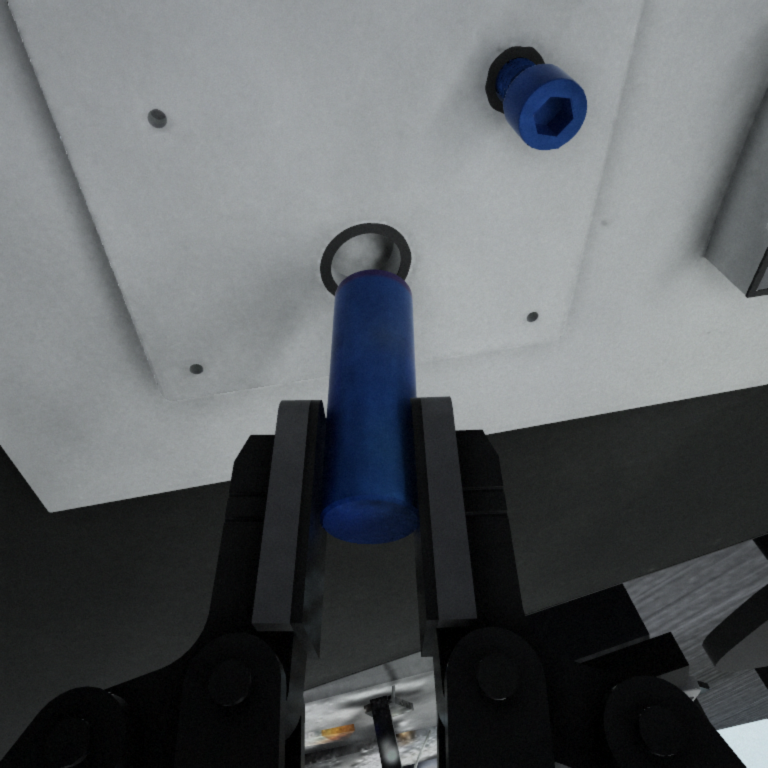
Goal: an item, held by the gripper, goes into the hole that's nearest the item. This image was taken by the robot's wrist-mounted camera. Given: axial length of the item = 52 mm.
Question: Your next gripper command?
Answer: Swing the item's tail end 13° right and 3° towards the camera, pivoting on its leading end. Shift the item 0.8 mm right and 4.6 mm away from the camera. Then slide it straight in.
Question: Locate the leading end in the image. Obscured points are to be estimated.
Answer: (373, 297)
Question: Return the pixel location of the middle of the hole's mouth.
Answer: (366, 266)
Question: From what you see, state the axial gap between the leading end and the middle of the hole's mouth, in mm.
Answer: 18.2
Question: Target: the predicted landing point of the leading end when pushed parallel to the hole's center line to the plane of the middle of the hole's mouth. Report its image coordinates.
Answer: (358, 251)
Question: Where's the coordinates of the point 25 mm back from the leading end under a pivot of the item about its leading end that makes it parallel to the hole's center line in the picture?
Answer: (400, 378)
